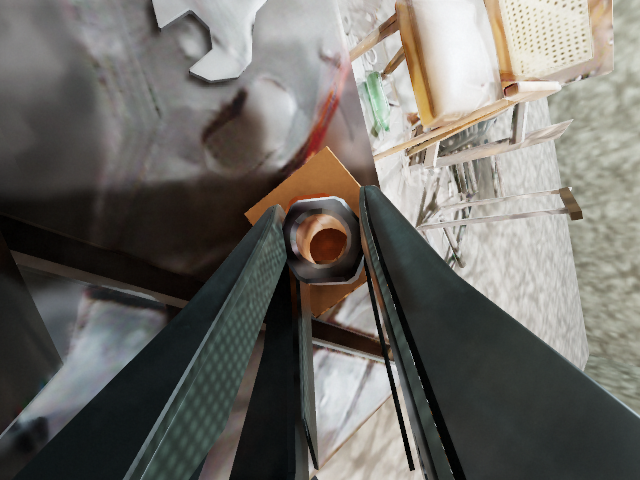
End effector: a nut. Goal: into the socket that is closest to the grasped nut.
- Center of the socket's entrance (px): (313, 227)
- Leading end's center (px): (331, 249)
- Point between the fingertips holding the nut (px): (321, 216)
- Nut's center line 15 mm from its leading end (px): (320, 237)
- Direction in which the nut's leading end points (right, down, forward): [0.21, 0.22, 0.95]
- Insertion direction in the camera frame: [0.20, 0.09, 0.98]
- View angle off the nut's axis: 14 degrees
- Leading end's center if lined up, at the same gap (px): (308, 223)
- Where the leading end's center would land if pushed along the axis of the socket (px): (334, 250)
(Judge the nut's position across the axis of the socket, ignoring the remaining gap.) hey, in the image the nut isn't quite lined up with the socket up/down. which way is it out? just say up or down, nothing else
down
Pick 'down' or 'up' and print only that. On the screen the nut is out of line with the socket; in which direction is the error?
down
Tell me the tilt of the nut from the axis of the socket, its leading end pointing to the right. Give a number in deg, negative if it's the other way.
1
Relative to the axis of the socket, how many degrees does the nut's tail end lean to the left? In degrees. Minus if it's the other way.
1
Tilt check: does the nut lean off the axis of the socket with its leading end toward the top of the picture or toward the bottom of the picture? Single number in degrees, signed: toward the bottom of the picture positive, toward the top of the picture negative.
7
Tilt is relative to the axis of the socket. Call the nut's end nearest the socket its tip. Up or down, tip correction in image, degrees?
Up 7°
